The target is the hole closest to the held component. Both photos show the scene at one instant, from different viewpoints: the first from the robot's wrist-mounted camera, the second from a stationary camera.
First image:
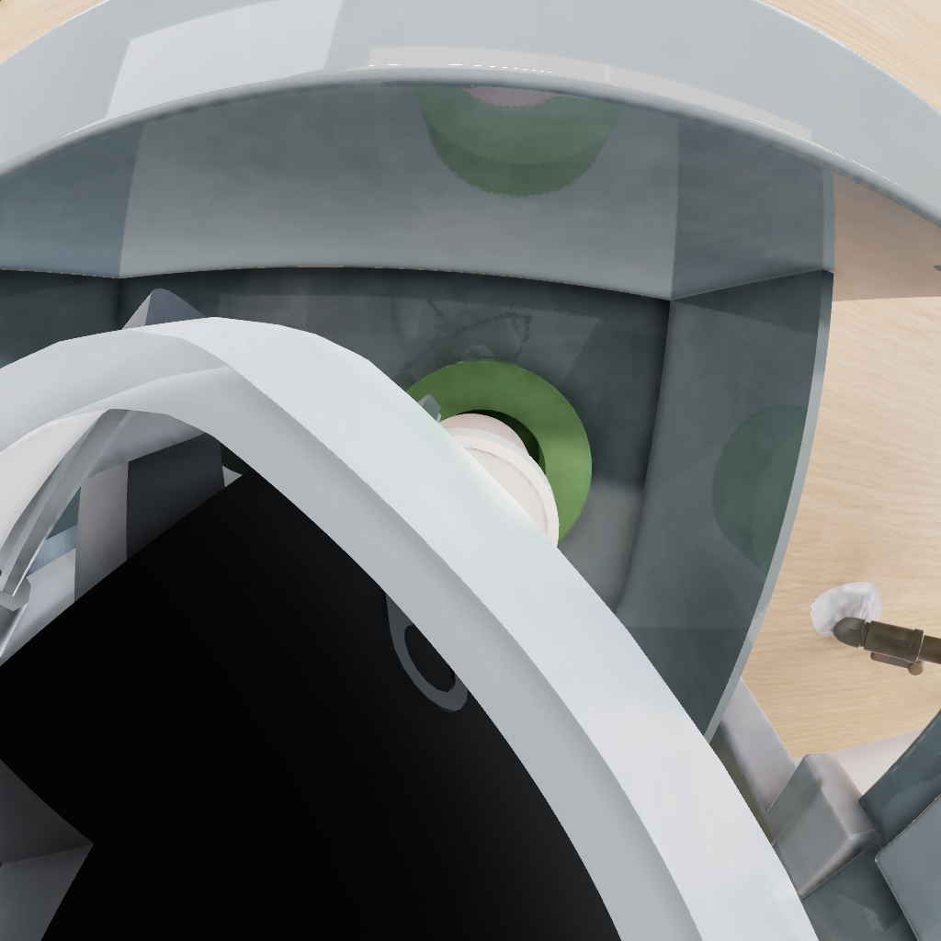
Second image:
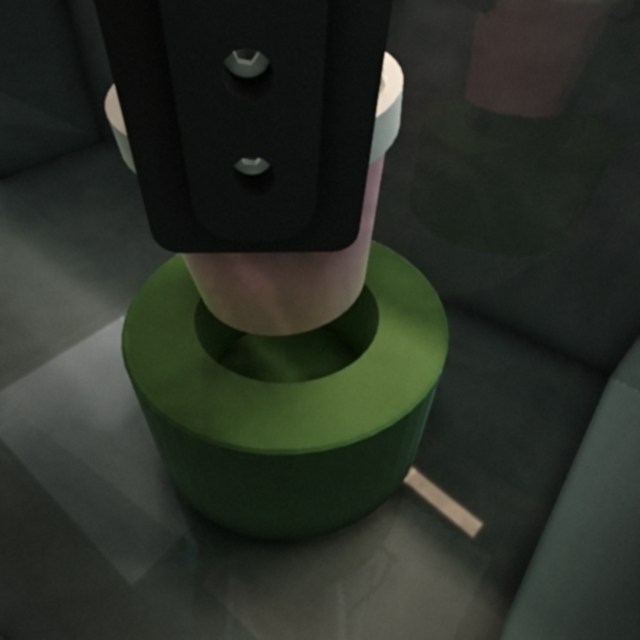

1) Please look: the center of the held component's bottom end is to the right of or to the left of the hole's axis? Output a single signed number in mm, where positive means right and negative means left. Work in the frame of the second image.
-1.0
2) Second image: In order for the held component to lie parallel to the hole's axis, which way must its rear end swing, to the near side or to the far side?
far side
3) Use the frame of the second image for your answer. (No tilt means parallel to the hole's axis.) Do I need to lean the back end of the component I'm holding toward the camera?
No.
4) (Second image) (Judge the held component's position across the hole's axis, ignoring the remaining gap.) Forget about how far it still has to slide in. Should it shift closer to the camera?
Yes
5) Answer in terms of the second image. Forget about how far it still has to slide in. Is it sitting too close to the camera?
No
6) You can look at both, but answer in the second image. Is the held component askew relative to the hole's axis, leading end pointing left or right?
right
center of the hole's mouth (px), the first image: x=482, y=472
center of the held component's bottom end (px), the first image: x=471, y=470
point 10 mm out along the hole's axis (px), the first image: x=481, y=479
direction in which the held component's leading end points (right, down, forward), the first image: [0.08, -0.34, 0.94]
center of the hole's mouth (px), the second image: x=287, y=310
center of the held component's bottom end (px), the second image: x=282, y=272
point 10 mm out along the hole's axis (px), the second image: x=286, y=282
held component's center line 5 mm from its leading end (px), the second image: x=280, y=258
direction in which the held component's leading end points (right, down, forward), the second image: [0.05, 0.67, 0.74]
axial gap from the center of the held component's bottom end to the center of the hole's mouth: 9.5 mm
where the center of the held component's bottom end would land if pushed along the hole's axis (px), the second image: x=283, y=299
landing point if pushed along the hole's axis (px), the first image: x=473, y=464
